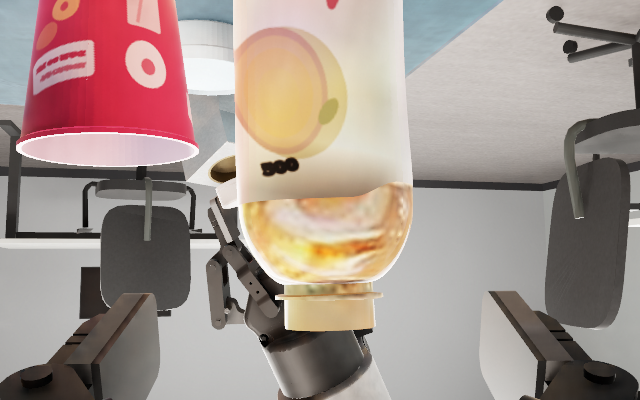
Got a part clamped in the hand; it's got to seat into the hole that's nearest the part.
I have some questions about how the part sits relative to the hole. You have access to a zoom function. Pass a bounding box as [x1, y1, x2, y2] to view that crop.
[190, 130, 290, 230]
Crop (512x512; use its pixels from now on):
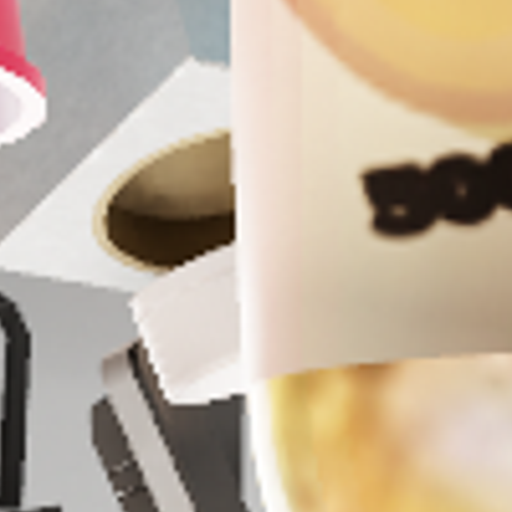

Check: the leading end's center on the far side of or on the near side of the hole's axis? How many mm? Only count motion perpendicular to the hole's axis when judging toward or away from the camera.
2.3 mm to the far side

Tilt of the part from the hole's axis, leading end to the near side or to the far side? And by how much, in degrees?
20° to the near side

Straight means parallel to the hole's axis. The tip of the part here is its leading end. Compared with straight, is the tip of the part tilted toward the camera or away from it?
The tip is tilted 20° toward the camera.

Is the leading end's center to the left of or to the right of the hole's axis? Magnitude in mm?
0.3 mm right

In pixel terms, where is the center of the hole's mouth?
(228, 202)

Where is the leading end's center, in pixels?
(246, 262)

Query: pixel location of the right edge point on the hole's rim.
(350, 171)

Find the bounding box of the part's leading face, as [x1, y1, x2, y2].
[130, 214, 360, 308]

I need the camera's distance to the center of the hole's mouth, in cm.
49.9 cm

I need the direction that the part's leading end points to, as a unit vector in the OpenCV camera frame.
[-0.36, -0.93, 0.10]

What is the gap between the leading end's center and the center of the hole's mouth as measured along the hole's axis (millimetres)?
10.2

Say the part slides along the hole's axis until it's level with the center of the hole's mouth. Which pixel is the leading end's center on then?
(232, 208)

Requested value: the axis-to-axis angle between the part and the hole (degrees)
21
